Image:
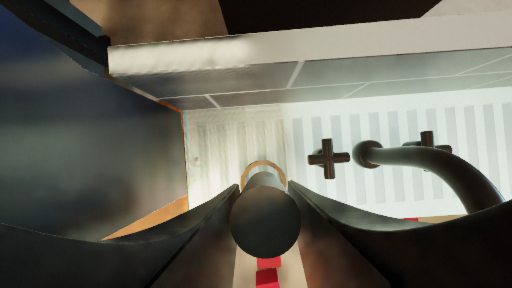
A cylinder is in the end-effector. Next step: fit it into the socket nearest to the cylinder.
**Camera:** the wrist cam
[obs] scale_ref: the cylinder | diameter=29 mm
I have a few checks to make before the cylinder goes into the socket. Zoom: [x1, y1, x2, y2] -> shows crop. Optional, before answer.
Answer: [210, 130, 330, 250]
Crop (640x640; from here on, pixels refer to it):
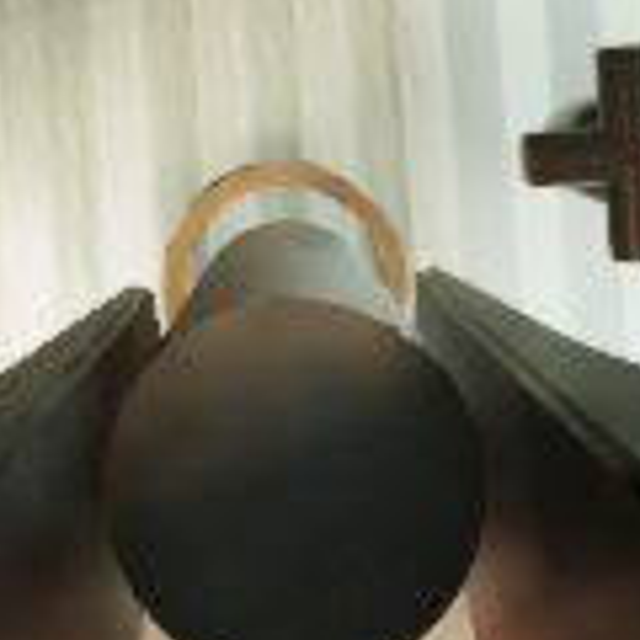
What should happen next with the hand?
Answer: Tilt the cylinder's tail end 3° down in the image, pivoting on its leading end. Move the cylinder 2 mm up in the image. Then push it straight in.
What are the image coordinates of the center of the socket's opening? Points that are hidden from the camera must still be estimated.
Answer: (285, 287)
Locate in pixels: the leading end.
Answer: (288, 314)
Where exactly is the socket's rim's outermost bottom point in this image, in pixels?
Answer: (285, 388)
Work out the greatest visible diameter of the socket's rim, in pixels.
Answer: 200 px
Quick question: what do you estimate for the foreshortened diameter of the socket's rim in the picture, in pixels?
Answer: 198 px
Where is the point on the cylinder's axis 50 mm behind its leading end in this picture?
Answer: (290, 381)
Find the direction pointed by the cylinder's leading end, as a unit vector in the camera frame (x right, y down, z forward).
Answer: [0.03, 0.07, 1.00]
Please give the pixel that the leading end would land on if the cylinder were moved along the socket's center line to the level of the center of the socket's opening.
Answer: (286, 303)
